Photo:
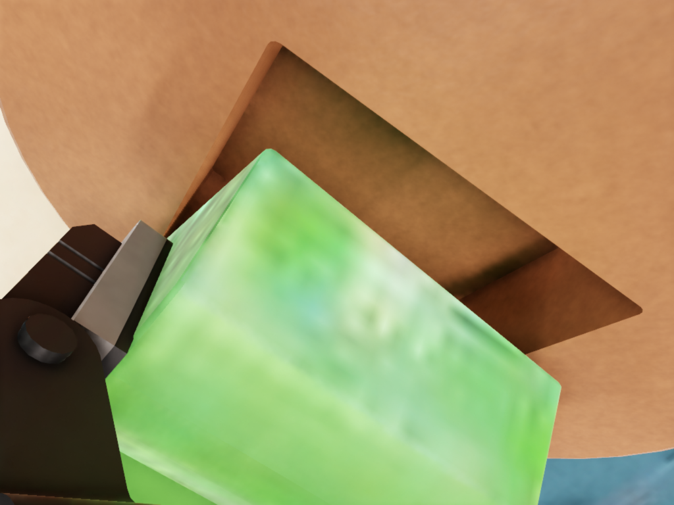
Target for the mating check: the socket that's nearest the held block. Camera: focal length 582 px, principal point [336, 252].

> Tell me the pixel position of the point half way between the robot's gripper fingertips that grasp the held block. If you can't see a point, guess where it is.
[278, 381]
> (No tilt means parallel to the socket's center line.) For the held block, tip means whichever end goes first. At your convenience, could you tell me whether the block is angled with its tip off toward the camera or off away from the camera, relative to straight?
Toward
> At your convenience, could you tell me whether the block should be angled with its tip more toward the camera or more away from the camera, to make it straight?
Away
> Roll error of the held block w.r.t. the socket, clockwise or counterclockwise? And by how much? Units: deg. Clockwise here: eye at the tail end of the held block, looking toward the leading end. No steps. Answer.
clockwise, 8 deg
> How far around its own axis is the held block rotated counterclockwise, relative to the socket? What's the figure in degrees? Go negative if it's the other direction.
-8
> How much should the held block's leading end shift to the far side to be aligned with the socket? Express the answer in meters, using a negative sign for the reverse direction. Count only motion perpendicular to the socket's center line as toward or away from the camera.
-0.0129
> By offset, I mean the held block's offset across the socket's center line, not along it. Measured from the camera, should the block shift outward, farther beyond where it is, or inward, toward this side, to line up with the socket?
Inward
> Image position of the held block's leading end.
[326, 313]
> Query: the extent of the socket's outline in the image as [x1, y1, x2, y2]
[157, 37, 647, 396]
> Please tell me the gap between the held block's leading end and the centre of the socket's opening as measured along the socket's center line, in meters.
0.0030 m
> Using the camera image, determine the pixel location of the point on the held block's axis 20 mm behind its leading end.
[282, 409]
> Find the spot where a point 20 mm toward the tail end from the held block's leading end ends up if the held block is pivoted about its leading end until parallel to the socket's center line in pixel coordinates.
[285, 408]
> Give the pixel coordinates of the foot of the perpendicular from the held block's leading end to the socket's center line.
[353, 285]
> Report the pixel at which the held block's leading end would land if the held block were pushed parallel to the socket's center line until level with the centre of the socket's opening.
[332, 301]
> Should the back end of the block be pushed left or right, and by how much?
Right, 2°
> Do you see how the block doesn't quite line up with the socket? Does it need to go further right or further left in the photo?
It needs to go further right.
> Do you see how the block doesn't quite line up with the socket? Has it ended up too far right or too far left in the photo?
It's ended up too far left.
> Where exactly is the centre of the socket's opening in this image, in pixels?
[359, 272]
